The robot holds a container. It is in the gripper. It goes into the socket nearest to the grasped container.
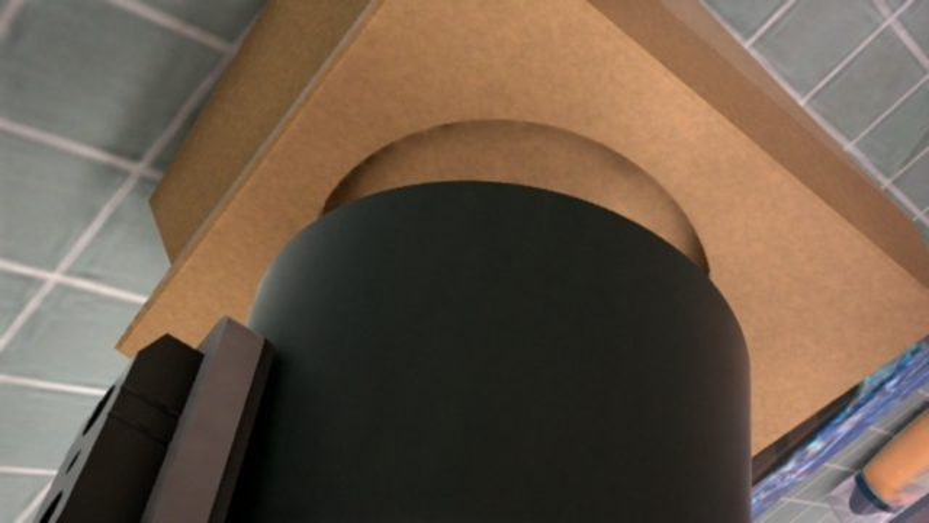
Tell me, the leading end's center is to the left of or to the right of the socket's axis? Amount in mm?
1 mm right
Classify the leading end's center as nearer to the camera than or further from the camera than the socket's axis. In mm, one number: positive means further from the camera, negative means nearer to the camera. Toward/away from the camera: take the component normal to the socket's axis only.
-12
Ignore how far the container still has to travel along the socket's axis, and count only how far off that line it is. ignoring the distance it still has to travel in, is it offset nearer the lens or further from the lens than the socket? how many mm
nearer the lens, 12 mm
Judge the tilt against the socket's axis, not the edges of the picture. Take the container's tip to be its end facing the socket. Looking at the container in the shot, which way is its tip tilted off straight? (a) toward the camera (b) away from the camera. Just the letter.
a
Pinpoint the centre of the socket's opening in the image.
[502, 307]
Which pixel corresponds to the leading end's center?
[493, 379]
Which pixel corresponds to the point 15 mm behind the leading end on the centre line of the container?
[480, 457]
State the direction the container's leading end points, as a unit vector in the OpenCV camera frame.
[0.15, -0.66, 0.74]
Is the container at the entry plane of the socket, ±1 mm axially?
no
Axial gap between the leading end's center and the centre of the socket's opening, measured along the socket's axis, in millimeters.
36 mm
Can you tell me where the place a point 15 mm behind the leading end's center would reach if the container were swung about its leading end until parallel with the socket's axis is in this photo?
[481, 446]
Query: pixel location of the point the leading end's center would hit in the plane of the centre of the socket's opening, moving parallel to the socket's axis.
[515, 255]
